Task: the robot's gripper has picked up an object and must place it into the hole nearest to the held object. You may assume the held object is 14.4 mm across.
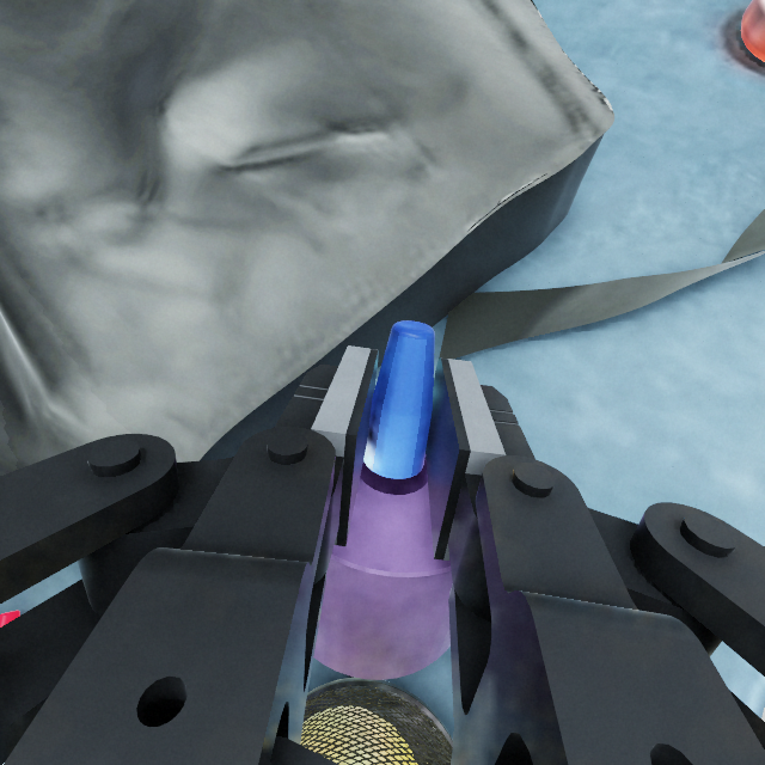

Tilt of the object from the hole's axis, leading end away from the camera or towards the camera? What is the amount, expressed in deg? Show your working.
If it were straight, the object would be seen about 47° from end-on
It's seen about 55° from end-on
Its back end leans 55 - 47 = 8° away from the camera, so its leading end points towards the camera
Answer: Towards, 8°
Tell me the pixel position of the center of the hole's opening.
[393, 465]
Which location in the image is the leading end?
[393, 460]
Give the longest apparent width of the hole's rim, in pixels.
76 px
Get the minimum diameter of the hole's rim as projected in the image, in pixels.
53 px
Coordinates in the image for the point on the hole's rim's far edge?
[397, 441]
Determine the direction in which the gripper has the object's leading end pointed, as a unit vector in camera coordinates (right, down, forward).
[-0.12, 0.90, 0.41]
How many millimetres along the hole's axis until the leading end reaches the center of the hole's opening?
4.0 mm
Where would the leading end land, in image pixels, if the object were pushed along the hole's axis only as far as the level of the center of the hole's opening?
[391, 473]
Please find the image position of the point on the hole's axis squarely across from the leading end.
[395, 453]
